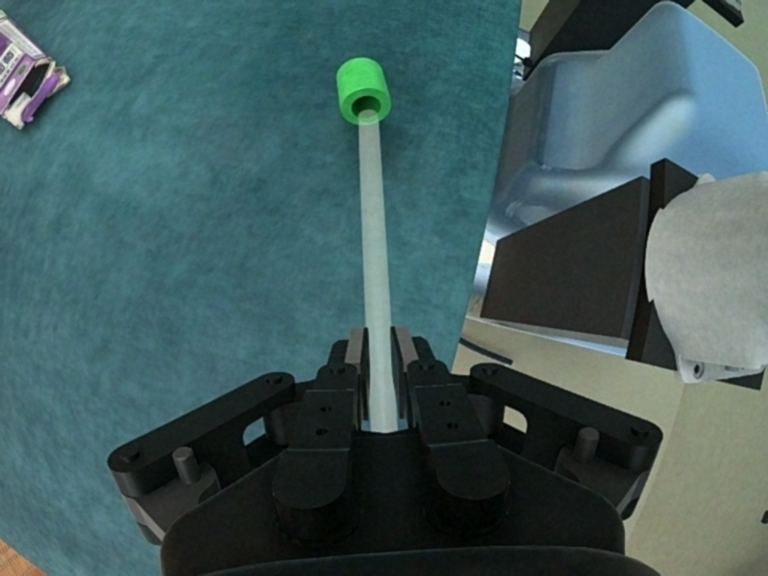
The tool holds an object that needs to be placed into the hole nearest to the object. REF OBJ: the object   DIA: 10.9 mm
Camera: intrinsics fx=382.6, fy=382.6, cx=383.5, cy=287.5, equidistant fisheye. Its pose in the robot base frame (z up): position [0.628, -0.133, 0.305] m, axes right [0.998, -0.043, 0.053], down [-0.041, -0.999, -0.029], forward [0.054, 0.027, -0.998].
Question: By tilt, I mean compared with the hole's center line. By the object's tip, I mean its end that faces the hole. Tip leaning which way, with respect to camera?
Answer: Toward the camera.
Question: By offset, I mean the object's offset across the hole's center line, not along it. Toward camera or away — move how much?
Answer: 4 mm toward the camera.
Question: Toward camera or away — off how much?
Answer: 4 mm away from the camera.
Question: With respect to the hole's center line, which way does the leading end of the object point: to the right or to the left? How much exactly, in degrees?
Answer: 6 deg right
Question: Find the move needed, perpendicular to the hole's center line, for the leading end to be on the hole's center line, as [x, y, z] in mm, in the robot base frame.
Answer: [-0.8, 1.5, 4.0]
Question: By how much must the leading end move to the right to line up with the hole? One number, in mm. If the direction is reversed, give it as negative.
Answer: 0
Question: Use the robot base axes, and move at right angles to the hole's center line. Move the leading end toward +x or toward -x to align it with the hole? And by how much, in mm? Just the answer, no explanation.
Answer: 1 mm -x
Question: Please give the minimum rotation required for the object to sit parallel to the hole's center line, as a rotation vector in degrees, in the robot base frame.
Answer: [-6, 1, 5]
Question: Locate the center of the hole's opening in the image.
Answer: x=366, y=107
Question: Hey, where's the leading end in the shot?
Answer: x=368, y=116
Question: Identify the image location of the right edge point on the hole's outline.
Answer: x=381, y=104
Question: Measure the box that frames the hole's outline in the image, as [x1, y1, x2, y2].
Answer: [351, 95, 381, 118]
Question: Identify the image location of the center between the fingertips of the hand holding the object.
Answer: x=380, y=355
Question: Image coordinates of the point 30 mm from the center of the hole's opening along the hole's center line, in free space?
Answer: x=373, y=144
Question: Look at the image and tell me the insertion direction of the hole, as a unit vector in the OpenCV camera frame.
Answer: [-0.15, -0.91, 0.38]
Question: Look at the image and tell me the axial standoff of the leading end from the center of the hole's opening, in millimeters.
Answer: 3
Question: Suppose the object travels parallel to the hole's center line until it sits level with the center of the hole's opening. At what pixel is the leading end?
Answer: x=367, y=112
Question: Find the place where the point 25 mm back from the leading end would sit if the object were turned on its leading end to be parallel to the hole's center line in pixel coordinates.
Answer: x=374, y=147
